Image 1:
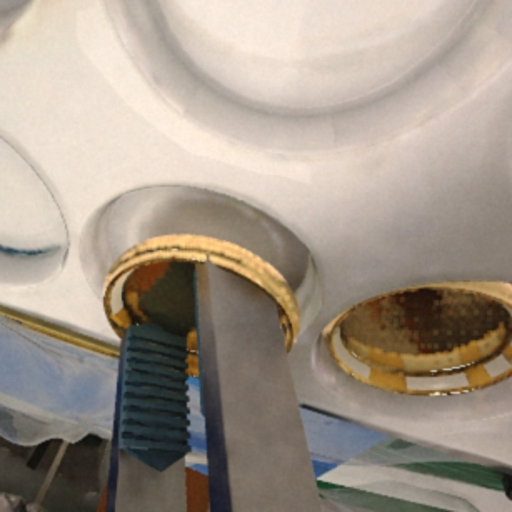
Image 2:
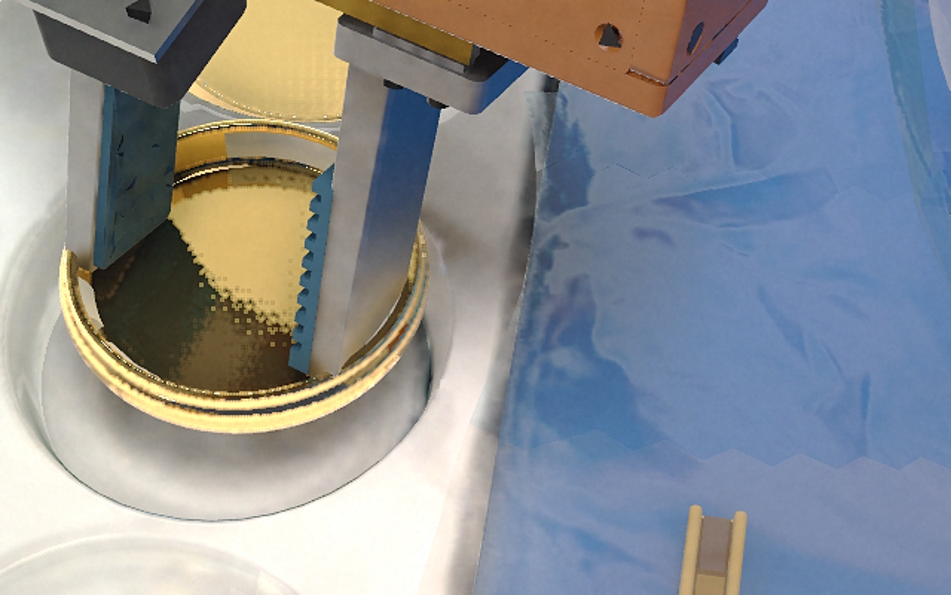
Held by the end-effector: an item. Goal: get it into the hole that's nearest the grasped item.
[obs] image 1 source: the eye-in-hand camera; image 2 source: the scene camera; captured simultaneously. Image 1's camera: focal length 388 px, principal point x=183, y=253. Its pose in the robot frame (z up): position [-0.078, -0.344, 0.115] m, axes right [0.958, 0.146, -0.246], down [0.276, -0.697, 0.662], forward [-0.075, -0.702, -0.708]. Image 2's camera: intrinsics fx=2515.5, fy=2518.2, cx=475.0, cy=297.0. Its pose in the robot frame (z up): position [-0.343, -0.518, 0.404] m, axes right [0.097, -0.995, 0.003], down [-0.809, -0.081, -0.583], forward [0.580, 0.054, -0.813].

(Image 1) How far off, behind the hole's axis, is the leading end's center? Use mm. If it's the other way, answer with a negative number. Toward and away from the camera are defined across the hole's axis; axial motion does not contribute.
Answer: 3.6

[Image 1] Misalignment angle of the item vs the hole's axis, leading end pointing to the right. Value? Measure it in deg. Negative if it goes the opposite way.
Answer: -1

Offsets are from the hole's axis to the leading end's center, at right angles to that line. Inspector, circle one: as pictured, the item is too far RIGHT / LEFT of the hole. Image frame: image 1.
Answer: Right

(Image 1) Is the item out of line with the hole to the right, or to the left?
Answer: right
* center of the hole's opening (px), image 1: x=193, y=286
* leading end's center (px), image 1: x=200, y=303
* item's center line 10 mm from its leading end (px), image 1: x=194, y=326
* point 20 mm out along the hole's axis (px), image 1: x=179, y=331
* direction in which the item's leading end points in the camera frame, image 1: [0.23, -0.66, 0.71]
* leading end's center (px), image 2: x=247, y=288
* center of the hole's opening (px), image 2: x=225, y=317
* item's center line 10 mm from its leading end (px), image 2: x=243, y=255
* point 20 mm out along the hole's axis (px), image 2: x=217, y=252
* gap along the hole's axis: 3.8 mm
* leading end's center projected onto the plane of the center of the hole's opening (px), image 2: x=248, y=301
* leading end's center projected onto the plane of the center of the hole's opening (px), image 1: x=202, y=295

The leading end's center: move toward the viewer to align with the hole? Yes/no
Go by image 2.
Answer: yes

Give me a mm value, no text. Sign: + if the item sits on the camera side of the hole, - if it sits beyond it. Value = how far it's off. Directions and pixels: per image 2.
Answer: -3.1
